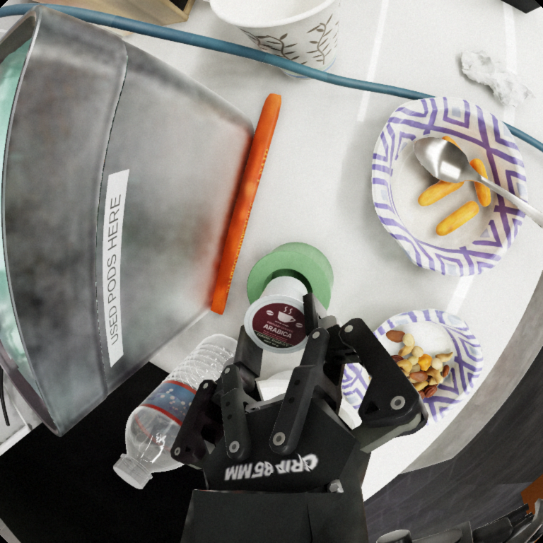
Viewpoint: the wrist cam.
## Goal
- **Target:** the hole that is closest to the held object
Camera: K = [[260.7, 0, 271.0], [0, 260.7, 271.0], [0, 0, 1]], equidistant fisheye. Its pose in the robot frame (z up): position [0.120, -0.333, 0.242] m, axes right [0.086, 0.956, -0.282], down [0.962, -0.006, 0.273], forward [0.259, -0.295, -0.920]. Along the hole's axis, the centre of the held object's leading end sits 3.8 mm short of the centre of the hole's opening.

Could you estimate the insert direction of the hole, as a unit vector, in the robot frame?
[0.00, 0.00, -1.00]

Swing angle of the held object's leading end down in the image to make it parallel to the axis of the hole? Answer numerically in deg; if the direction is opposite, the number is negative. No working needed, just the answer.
8.1

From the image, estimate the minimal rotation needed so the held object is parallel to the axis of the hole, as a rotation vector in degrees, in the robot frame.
[7, -9, 0]

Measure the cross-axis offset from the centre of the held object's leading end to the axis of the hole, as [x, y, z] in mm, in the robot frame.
[0.0, -0.1, 0.0]
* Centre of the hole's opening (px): (287, 293)
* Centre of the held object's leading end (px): (286, 295)
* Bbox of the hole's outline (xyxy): [262, 268, 312, 316]
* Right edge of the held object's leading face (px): (308, 295)
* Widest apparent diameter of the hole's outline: 51 px
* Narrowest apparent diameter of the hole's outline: 47 px
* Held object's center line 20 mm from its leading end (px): (283, 308)
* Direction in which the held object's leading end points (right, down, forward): [0.14, -0.41, 0.90]
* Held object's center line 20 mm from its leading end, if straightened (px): (280, 304)
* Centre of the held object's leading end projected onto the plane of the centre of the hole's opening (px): (287, 293)
